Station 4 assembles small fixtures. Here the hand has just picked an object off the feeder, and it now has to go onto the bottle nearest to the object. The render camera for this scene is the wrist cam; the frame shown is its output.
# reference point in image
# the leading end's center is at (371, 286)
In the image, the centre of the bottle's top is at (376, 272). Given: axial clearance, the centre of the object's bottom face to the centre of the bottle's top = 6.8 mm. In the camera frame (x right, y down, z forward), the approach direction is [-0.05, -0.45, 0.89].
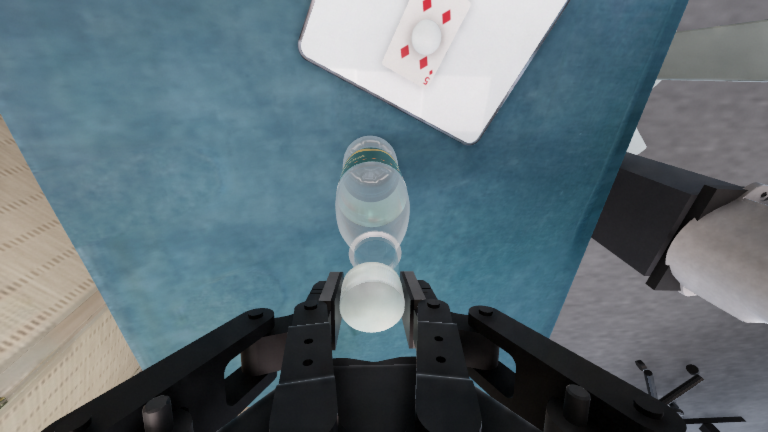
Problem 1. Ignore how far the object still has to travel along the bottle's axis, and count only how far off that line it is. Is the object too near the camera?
No
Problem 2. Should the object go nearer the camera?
Yes
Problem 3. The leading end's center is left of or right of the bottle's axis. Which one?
left
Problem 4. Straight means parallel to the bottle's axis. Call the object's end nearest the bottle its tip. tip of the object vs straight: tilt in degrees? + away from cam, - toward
+3°
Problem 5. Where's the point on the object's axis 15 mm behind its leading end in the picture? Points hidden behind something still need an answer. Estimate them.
(372, 306)
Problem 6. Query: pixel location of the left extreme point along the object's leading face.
(342, 287)
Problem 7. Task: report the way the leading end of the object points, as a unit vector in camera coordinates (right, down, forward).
[-0.06, -0.40, 0.91]
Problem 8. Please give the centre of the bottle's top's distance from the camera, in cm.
15.7 cm
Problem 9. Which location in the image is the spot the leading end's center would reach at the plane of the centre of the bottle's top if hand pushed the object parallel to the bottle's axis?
(371, 278)
